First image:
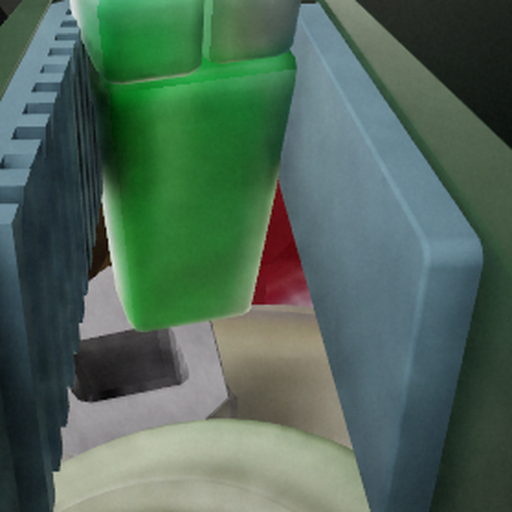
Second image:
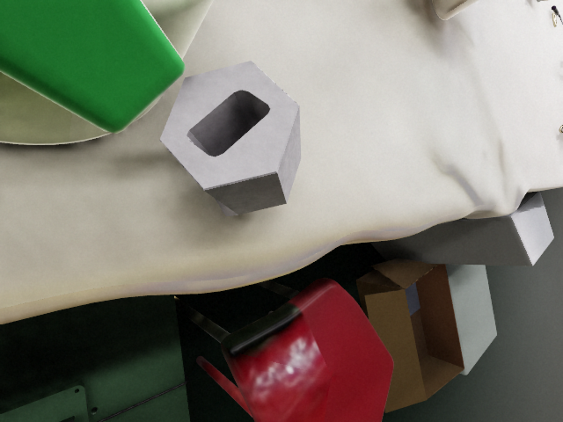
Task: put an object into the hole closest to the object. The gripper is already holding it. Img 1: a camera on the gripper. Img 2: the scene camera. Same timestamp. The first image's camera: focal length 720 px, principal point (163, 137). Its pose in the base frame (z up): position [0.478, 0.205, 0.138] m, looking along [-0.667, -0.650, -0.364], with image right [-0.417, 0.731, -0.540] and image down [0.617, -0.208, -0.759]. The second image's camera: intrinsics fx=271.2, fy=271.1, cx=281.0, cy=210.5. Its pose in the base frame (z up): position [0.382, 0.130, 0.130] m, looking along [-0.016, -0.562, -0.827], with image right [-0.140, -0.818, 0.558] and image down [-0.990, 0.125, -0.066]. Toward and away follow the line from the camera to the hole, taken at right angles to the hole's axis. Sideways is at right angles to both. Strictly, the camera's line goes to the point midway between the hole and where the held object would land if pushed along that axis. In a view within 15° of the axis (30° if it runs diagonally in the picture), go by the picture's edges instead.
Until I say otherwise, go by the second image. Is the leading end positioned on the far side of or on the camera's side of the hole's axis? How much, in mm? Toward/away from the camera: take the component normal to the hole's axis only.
0.1 mm to the camera's side

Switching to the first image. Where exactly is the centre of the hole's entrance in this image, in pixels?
(123, 363)

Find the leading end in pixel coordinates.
(182, 301)

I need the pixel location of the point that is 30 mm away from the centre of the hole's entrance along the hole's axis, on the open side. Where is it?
(104, 305)

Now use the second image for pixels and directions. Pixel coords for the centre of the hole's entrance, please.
(228, 122)

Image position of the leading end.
(139, 93)

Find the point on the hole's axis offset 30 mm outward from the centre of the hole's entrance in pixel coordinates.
(187, 48)

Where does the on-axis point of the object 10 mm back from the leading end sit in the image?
(101, 60)

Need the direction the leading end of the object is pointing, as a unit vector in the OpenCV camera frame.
[0.15, 0.15, 0.98]

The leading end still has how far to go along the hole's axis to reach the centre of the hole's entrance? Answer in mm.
28.0 mm

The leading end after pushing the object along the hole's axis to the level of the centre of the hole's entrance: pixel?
(192, 147)

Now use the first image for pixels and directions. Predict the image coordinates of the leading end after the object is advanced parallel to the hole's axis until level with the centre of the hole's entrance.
(189, 355)
